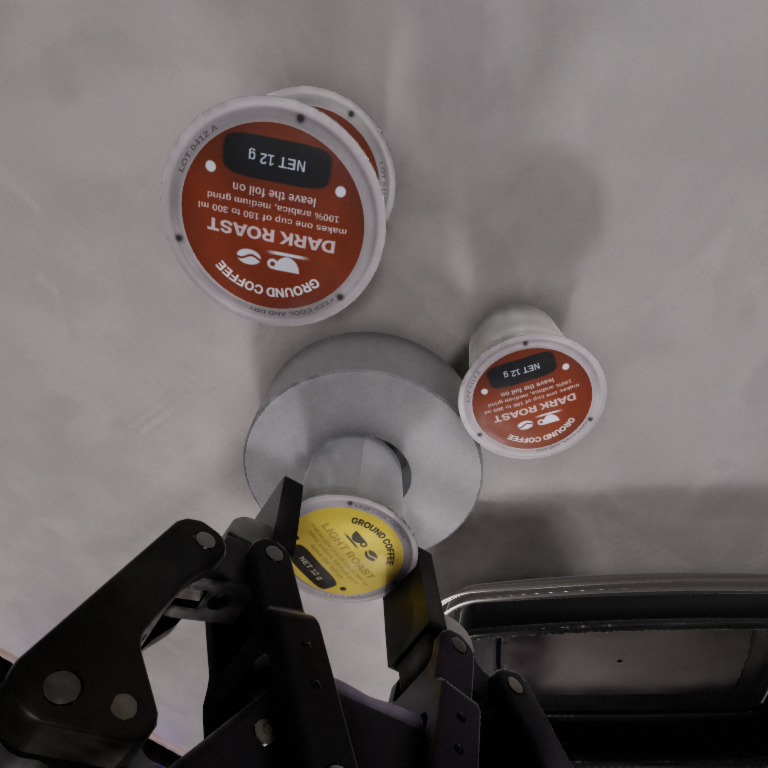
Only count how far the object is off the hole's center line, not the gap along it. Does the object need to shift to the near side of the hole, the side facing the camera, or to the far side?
far

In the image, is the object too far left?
Yes

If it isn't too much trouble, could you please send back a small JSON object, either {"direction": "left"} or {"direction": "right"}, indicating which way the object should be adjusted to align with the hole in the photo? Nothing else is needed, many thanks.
{"direction": "right"}
